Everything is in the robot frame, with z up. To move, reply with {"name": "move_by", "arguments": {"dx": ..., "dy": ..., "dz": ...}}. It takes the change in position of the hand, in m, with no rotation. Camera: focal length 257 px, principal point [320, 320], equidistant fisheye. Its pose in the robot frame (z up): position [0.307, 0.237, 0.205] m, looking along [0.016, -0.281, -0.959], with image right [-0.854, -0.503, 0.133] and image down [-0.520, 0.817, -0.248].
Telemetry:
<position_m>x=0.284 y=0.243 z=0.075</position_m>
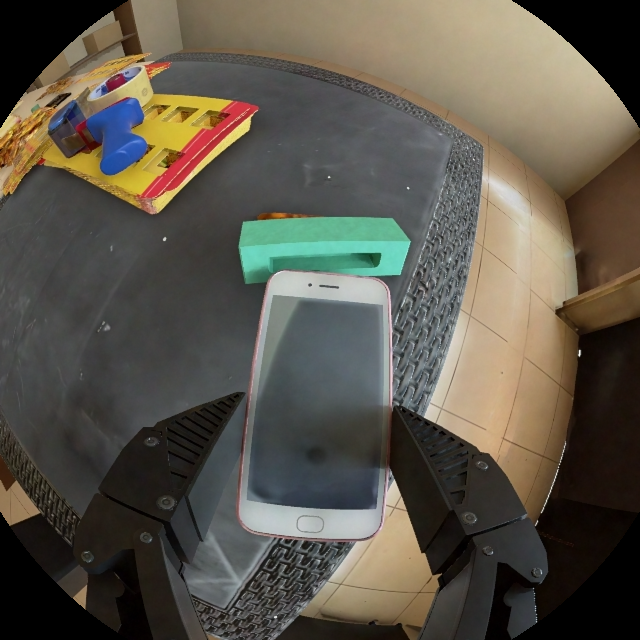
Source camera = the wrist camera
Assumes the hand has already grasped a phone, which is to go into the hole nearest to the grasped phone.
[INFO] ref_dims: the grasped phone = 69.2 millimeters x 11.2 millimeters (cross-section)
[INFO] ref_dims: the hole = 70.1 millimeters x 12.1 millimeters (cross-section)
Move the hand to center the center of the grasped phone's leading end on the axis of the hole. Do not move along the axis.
{"name": "move_by", "arguments": {"dx": 0.001, "dy": -0.001, "dz": 0.002}}
